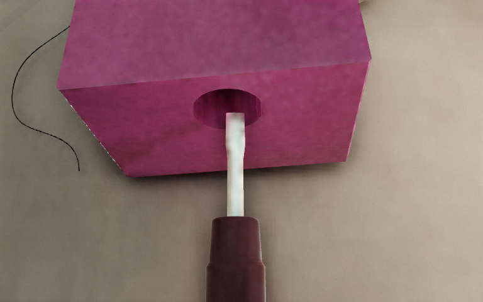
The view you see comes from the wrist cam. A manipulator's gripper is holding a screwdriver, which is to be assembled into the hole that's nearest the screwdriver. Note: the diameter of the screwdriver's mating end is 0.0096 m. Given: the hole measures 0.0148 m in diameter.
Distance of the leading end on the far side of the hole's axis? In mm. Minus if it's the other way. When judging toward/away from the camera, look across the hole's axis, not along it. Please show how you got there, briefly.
Leading end at (235, 113), hole at (227, 110)
Gap along the axis ≈ 0.5 mm
Pushed straight in, it lands at (235, 111)
Its miss has a component of 0.7 px farther from the camera
Scale that way ≈ 2.72 px/mm
Offset = 0.7 / 2.72 = 0.3 mm
=> 0.3

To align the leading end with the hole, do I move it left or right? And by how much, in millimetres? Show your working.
Leading end at (235, 113), hole at (227, 110)
Gap along the axis ≈ 0.5 mm
Pushed straight in, it lands at (235, 111)
Its miss has a component of 7.3 px right
Scale that way ≈ 4.78 px/mm
Offset = 7.3 / 4.78 = 1.5 mm
=> 1.5 mm left

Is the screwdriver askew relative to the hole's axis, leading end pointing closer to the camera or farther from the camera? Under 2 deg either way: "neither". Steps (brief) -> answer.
If it were straight, the screwdriver would be seen about 56° from end-on
It's seen about 68° from end-on
Its back end leans 68 - 56 = 12° farther from the camera, so its leading end points closer to the camera
=> closer

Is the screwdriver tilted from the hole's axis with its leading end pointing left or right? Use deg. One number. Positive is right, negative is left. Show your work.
Leading end at (235, 113)
30 mm back along its center line: (235, 261)
If it were straight, that would be at (239, 255)
The difference has a component of 3.5 px left
At about 5.5 px/mm, that's 3.5 / 5.5 = 0.6 mm
Its back end leans asin(0.6 / 30) = 1° that way, so its leading end points right
=> 1
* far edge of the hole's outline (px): (228, 129)
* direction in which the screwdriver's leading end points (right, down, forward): [-0.01, -0.96, 0.29]
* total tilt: 12 deg
